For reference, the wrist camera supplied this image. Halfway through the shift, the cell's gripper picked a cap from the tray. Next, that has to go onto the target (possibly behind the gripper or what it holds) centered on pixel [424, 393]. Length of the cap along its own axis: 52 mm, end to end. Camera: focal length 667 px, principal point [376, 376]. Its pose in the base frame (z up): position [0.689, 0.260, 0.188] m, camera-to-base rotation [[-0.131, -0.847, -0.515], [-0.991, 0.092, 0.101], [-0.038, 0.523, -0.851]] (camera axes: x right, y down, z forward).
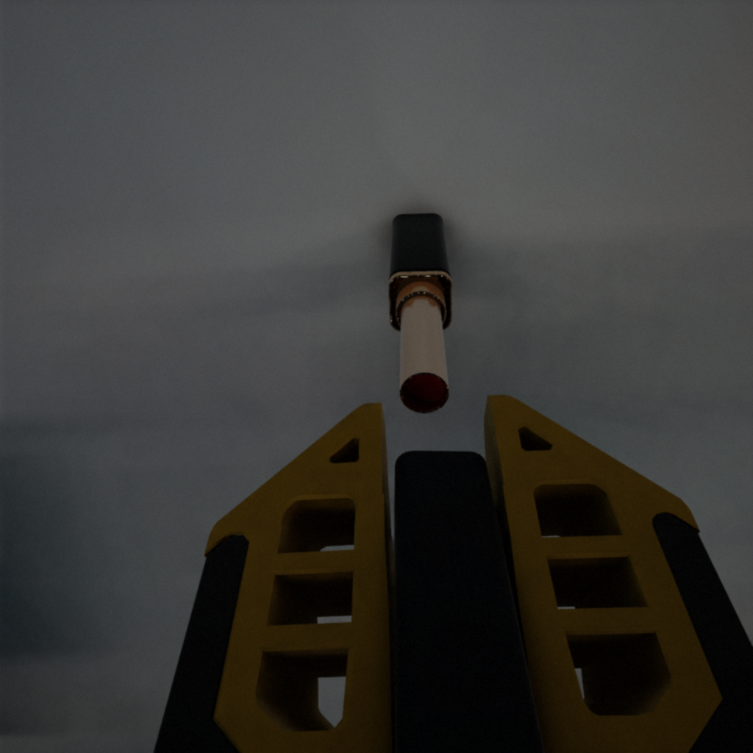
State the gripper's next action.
Swing the cap's back end 2 degrees away from the viewer, pivoting on its leading end. Shift the cap 1.7 mm to the left and 6.1 mm toward the viewer. Then slide it straight on.
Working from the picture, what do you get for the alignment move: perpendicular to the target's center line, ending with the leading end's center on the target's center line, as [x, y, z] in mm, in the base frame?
[6.1, 1.5, 0.0]
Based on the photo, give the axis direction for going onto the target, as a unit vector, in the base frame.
[0.00, 0.00, -1.00]
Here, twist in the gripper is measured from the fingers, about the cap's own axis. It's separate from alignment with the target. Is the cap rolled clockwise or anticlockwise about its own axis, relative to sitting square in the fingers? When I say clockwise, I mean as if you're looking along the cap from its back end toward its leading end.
clockwise
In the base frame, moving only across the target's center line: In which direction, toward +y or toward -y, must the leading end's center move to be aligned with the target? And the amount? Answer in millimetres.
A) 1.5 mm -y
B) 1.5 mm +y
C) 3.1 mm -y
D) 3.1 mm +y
B
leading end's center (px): [439, 487]
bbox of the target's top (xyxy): [399, 372, 449, 414]
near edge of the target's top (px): [423, 372]
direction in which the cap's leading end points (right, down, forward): [0.02, -0.49, 0.87]
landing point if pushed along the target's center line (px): [435, 419]
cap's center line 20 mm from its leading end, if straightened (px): [445, 582]
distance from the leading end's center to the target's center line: 6.3 mm
